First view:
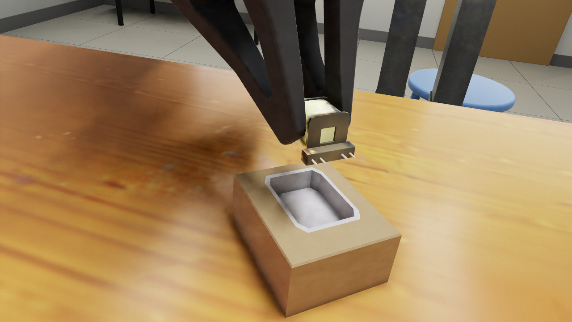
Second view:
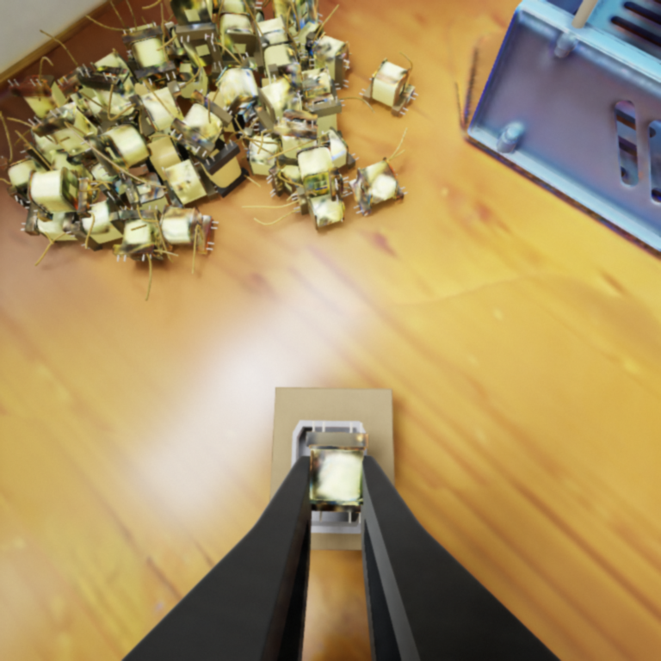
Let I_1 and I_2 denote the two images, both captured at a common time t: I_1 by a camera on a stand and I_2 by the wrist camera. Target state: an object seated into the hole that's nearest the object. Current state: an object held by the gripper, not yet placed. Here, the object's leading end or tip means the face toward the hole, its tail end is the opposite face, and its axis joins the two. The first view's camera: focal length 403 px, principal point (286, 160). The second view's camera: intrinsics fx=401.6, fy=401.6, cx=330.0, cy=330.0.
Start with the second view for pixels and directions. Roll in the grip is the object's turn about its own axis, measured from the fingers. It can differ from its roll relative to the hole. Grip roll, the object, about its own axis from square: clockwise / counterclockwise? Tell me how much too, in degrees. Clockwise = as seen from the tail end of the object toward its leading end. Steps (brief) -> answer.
Across its leading end, its midline runs from (305, 468) to (367, 470)
Square in the fingers, that would run from (305, 469) to (367, 470)
So it's rolled about 2° clockwise
Final answer: 2° clockwise
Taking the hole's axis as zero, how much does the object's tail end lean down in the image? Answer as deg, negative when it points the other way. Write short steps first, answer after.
Leading end at (336, 469)
10 mm back along its center line: (336, 473)
If it were straight, that would be at (336, 472)
The difference has a component of 0.8 px down in the image
At about 4.23 px/mm, that's 0.8 / 4.23 = 0.2 mm
Its tail end leans asin(0.2 / 10) = 1° that way, so its leading end points up in the image
Final answer: 1
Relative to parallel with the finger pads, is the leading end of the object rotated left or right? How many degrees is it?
1° right
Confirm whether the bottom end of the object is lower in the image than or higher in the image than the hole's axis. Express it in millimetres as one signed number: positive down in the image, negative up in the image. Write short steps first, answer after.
Leading end at (336, 469), hole at (328, 474)
Gap along the axis ≈ 22.7 mm
Pushed straight in, it lands at (336, 465)
Its miss has a component of 9.4 px up in the image
Scale that way ≈ 3.23 px/mm
Offset = 9.4 / 3.23 = 2.9 mm
Final answer: -2.9
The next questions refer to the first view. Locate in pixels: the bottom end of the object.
(315, 146)
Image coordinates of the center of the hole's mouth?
(310, 196)
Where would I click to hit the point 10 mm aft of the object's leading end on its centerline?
(318, 118)
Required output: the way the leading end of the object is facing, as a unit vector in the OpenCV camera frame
[-0.07, 0.86, 0.51]
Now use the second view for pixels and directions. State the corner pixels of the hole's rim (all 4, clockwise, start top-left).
(296, 426), (362, 427), (363, 527), (293, 525)
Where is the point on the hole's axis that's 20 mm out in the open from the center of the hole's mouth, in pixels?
(327, 480)
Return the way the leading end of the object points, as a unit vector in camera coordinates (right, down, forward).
[0.01, 0.25, 0.97]
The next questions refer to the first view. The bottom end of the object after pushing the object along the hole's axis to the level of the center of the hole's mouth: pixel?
(307, 202)
